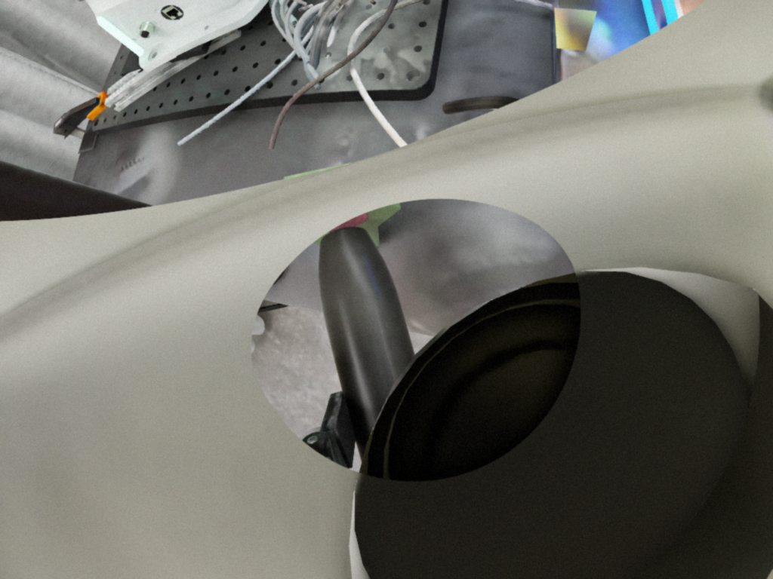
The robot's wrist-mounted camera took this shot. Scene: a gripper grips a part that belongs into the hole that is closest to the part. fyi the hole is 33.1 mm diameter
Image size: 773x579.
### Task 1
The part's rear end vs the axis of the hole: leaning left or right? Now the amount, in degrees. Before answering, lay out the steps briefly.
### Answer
Leading end at (343, 235)
50 mm back along its center line: (366, 327)
If it were straight, that would be at (357, 330)
The difference has a component of 9.5 px right
At about 2.0 px/mm, that's 9.5 / 2.0 = 4.8 mm
Its rear end leans asin(4.8 / 50) = 6° that way, so its leading end points left
Final answer: right, 6°
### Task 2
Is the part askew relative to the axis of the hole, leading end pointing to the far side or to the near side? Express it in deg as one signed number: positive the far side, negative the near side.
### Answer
4
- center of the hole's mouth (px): (335, 221)
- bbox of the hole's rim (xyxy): [305, 209, 366, 231]
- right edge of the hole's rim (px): (367, 216)
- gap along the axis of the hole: 7.6 mm
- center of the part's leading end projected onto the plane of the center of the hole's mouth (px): (341, 221)
